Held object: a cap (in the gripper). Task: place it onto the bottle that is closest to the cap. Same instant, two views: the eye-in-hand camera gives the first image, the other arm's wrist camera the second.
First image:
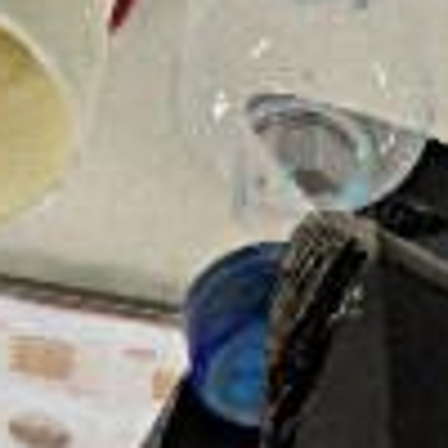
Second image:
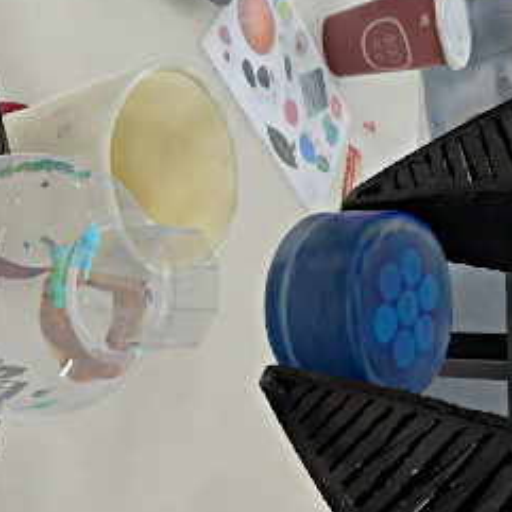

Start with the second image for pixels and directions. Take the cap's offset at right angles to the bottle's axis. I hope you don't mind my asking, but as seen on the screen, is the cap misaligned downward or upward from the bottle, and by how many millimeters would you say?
Downward, 2 mm
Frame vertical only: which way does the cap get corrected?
Toward the top
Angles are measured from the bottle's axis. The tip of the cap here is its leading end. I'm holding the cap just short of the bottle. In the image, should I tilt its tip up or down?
Down
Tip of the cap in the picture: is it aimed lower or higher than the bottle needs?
higher
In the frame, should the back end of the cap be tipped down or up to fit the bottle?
up
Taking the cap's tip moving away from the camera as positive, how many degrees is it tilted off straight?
12°
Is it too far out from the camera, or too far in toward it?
Too far out from the camera, 3 mm.
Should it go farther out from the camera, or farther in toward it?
Farther in toward the camera, 3 mm.
